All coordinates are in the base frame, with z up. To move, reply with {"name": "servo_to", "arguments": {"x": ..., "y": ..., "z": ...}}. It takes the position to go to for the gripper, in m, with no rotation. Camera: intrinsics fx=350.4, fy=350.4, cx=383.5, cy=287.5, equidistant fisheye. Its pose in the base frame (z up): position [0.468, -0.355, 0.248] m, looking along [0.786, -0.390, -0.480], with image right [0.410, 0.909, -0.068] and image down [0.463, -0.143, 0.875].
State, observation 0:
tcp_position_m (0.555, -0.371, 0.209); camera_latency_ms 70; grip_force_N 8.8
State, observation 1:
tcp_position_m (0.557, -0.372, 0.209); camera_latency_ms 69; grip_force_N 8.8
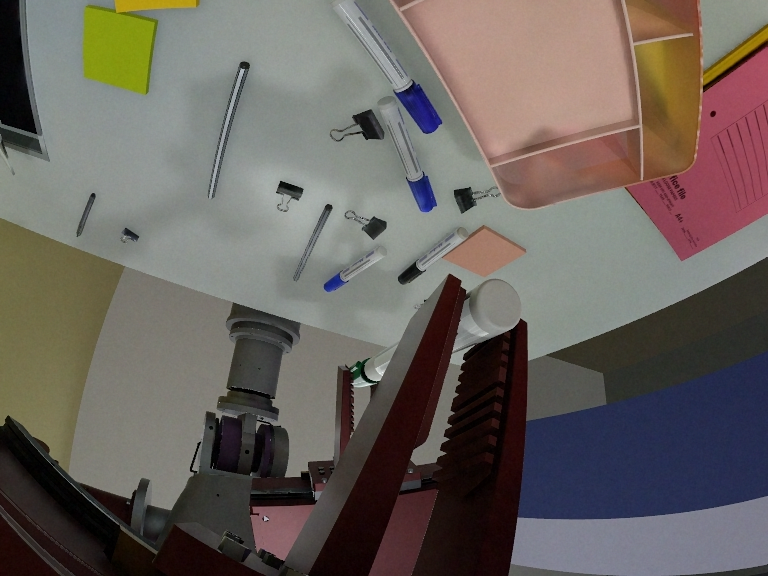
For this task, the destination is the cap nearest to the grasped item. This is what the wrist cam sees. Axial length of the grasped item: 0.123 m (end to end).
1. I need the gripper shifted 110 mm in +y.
{"name": "servo_to", "arguments": {"x": 0.557, "y": -0.262, "z": 0.209}}

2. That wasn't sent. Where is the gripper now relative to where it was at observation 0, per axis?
(0.002, -0.001, 0.000)

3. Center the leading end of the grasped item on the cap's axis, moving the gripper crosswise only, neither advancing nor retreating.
{"name": "servo_to", "arguments": {"x": 0.558, "y": -0.371, "z": 0.208}}
